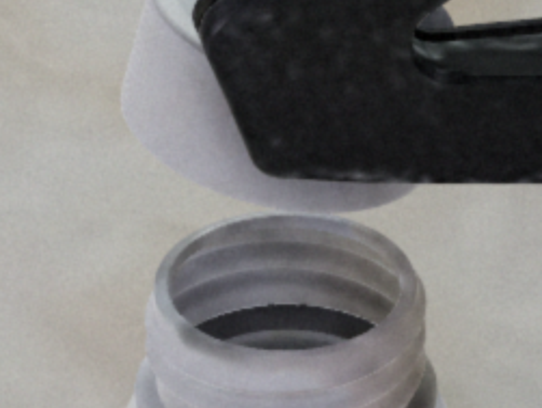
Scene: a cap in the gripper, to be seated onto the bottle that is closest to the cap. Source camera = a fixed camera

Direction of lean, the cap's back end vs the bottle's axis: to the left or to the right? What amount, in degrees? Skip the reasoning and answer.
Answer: 12° right
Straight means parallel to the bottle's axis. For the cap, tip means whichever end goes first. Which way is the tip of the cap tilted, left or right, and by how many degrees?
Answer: Left, 12 degrees
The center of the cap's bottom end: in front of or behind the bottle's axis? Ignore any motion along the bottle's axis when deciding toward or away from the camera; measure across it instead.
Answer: behind
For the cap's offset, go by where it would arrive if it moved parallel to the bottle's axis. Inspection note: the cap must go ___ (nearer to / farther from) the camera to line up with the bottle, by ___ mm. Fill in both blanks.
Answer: Nearer to, 2.4 mm
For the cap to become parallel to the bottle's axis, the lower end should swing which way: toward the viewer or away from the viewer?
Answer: away
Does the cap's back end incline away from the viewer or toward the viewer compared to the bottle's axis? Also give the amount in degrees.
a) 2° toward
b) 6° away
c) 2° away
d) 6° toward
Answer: c
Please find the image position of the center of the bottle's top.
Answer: [285, 280]
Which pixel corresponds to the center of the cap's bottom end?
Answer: [277, 127]
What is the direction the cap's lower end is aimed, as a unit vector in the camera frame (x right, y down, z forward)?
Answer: [-0.17, 0.82, 0.54]
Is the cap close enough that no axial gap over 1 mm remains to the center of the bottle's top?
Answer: no
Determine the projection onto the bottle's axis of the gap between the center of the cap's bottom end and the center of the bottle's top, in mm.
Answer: 13.5
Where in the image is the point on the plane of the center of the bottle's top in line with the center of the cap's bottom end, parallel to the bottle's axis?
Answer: [278, 263]
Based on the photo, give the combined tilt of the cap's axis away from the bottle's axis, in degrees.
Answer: 12
